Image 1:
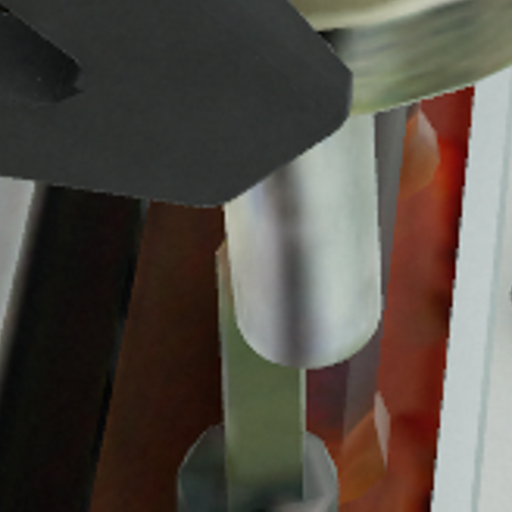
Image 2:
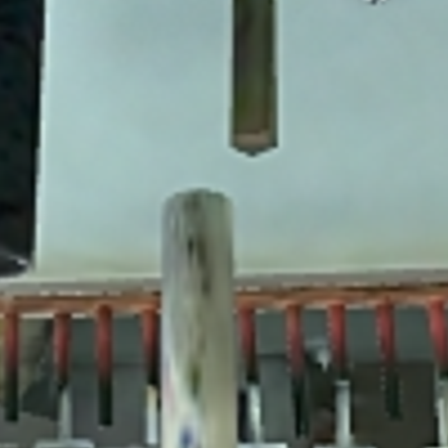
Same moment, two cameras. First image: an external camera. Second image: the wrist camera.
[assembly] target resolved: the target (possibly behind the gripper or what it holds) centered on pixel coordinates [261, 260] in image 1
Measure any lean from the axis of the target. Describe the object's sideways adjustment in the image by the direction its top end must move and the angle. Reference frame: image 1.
Right, 5.0°

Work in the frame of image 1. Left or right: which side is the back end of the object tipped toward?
Left

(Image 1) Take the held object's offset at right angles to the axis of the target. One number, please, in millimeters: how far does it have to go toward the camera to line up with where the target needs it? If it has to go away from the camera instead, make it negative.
-10.2 mm

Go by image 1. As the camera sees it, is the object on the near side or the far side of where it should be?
the near side
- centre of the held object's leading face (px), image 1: (308, 306)
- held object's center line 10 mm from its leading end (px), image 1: (303, 238)
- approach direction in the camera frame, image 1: [-0.08, 0.67, 0.74]
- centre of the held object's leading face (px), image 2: (198, 206)
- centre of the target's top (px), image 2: (254, 146)
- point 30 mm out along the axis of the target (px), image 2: (259, 319)
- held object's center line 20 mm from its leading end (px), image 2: (198, 314)
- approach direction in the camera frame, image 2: [0.00, -0.98, 0.19]
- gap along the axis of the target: 8.3 mm
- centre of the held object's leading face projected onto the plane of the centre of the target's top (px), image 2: (197, 162)
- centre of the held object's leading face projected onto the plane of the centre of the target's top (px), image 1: (304, 360)
